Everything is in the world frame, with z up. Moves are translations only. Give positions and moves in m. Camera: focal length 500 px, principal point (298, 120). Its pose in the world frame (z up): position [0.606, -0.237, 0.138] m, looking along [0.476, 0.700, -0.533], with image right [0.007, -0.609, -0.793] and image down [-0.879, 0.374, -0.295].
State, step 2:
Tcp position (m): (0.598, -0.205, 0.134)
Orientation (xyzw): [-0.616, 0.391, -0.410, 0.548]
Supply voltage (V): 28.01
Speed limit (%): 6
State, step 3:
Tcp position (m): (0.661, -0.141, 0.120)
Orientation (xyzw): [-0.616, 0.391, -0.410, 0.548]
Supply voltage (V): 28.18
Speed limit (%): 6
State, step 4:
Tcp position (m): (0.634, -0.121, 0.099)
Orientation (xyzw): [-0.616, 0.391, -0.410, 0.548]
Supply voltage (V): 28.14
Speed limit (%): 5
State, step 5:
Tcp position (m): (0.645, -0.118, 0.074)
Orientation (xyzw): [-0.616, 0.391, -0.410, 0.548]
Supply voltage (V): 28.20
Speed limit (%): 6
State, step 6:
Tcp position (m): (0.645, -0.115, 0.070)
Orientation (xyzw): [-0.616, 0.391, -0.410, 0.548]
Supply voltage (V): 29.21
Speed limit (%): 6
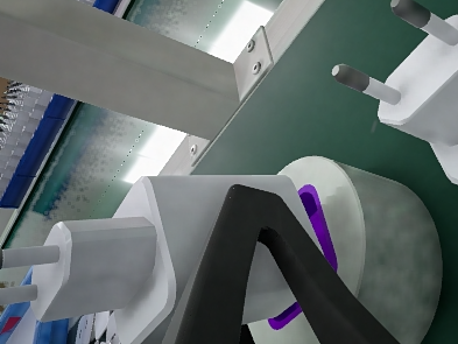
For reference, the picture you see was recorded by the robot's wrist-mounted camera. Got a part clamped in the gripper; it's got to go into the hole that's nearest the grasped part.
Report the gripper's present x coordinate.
0.645 m

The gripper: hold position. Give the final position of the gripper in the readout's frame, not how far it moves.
(0.645, -0.115, 0.070)

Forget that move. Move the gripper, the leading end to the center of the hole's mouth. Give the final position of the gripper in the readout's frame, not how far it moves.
(0.648, -0.097, 0.052)
